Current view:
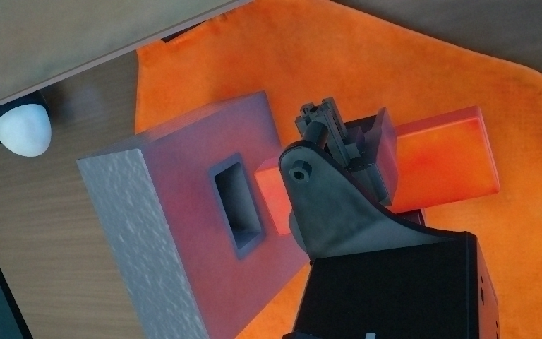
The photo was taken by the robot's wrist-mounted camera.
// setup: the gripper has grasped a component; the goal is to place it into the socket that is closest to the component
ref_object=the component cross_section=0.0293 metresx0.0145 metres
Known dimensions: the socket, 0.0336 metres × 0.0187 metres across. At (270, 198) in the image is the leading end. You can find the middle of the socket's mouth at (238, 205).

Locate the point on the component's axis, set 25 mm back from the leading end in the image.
(327, 185)
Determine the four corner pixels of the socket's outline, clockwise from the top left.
(213, 176), (239, 160), (262, 231), (238, 250)
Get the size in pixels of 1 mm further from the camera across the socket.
1.5
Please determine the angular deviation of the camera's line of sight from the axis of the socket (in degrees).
51
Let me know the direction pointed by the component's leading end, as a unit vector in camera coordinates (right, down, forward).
[-0.89, 0.22, 0.41]
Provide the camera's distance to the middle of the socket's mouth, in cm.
23.7 cm
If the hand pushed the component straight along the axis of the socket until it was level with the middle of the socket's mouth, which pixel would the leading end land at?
(241, 201)
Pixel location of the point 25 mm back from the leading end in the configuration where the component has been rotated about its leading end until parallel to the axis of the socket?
(323, 193)
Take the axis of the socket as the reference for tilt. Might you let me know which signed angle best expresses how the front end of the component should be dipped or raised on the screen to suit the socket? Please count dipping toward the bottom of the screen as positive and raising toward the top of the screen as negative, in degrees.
-7°
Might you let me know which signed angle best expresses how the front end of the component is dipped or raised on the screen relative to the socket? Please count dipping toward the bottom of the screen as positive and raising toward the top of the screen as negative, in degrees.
+7°
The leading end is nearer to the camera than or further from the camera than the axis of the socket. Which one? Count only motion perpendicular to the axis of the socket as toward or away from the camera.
further
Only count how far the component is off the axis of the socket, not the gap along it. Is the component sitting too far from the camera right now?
Yes
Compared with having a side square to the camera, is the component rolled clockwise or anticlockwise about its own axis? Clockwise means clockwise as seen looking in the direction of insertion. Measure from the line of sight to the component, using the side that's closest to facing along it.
anticlockwise
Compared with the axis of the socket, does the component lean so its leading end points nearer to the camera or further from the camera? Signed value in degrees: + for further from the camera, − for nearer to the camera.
-11
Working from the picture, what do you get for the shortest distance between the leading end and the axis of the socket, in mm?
3
